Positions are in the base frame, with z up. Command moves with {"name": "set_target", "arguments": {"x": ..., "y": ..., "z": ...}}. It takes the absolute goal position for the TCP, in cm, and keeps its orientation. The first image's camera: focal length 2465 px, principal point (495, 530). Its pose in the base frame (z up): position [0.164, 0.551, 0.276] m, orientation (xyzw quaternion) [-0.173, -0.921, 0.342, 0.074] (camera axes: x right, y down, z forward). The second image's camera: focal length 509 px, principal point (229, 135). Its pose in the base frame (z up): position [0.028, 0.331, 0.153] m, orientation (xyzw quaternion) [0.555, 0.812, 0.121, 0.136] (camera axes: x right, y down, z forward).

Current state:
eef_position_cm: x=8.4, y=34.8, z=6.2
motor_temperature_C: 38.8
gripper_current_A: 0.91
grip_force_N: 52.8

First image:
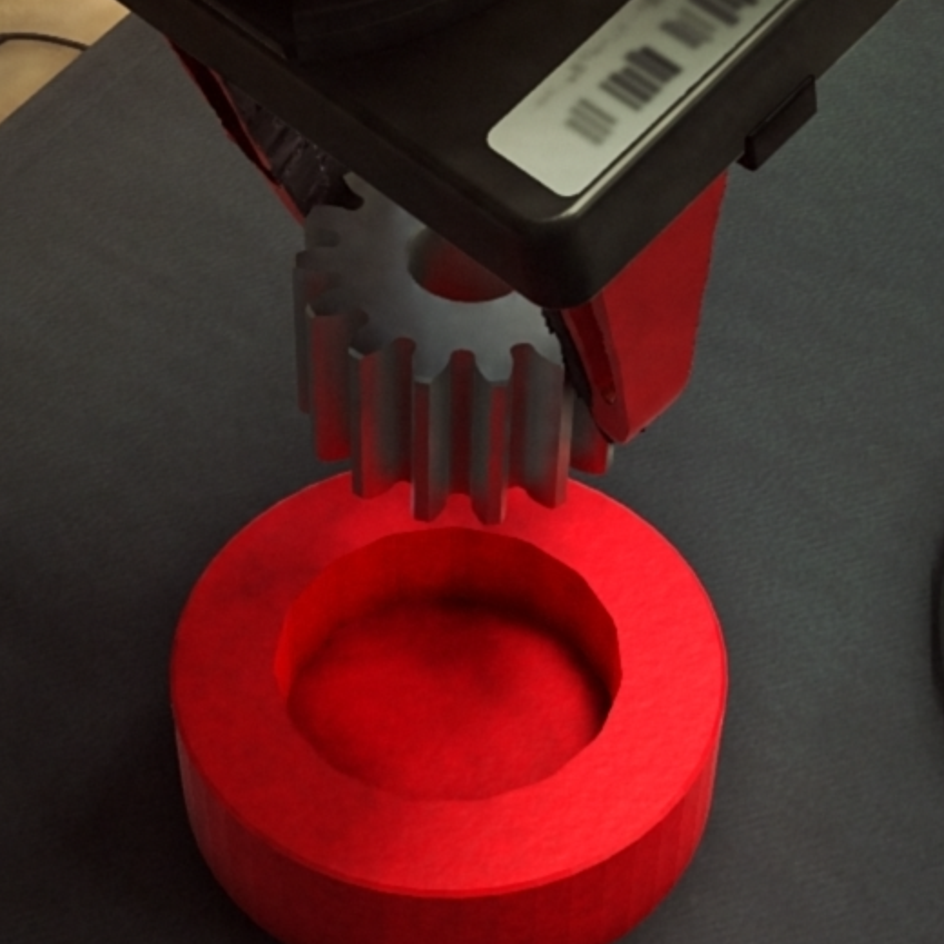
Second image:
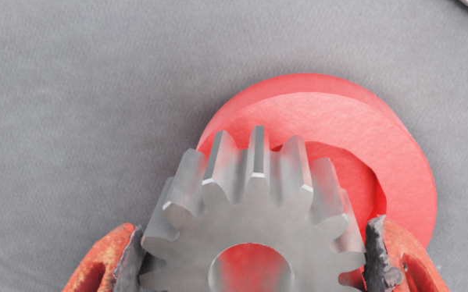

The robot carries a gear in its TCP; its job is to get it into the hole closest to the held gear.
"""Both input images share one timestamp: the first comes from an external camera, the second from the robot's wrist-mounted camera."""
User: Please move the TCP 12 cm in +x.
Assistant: {"name": "set_target", "arguments": {"x": 20.4, "y": 34.8, "z": 6.2}}
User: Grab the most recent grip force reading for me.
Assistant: 52.8 N
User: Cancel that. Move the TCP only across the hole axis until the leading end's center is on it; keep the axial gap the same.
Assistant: {"name": "set_target", "arguments": {"x": 9.3, "y": 36.6, "z": 6.2}}
